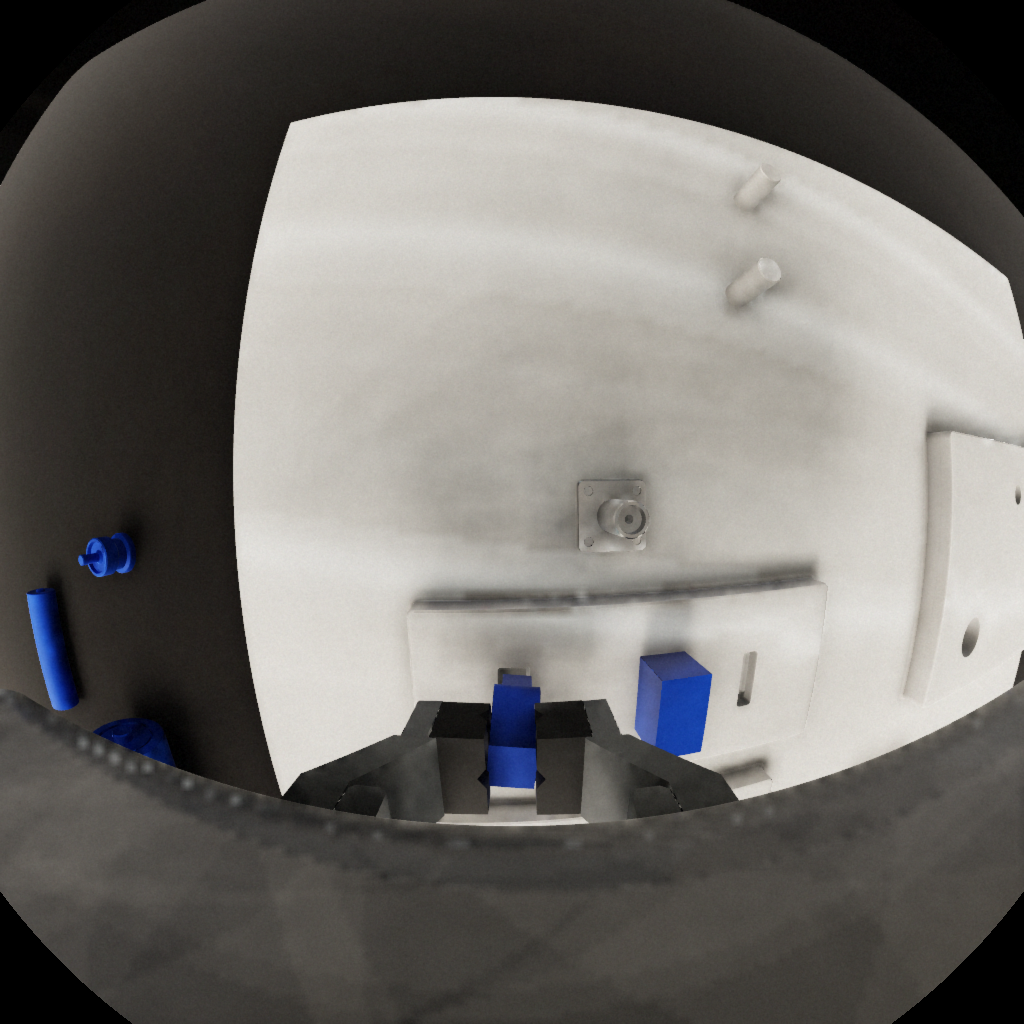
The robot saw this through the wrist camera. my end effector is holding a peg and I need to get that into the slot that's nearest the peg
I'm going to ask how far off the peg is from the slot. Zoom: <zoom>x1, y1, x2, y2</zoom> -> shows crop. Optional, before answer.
<zoom>430, 630, 590, 790</zoom>
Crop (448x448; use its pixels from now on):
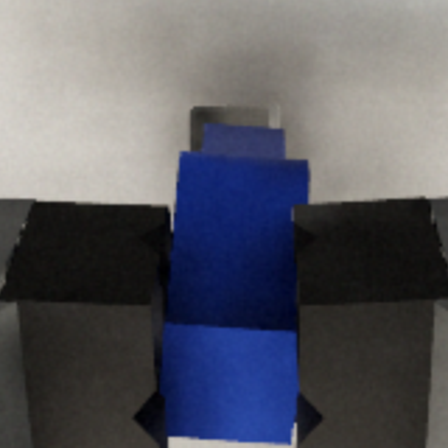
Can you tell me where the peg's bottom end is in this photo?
(236, 222)
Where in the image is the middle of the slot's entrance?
(235, 205)
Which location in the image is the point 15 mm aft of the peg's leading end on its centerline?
(232, 311)
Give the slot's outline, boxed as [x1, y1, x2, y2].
[188, 103, 280, 299]
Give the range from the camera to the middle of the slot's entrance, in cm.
11.1 cm
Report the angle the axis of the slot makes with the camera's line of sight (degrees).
28
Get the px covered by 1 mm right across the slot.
11.5
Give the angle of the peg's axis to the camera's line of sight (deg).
27
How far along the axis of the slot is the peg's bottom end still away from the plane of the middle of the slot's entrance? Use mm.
2.9 mm
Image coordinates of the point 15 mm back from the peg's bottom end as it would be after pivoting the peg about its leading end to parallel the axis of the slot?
(246, 314)
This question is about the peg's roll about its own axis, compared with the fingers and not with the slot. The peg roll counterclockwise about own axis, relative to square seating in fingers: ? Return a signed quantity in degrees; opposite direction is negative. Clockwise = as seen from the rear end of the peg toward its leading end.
-5
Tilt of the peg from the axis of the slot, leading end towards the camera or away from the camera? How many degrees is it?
1° away
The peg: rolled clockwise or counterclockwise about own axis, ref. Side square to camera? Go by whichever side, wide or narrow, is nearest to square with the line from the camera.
clockwise
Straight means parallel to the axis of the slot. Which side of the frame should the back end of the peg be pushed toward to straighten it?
Right
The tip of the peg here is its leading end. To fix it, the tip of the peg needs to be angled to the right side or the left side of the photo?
It needs to be angled to the left side.
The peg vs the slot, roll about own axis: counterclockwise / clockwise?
clockwise
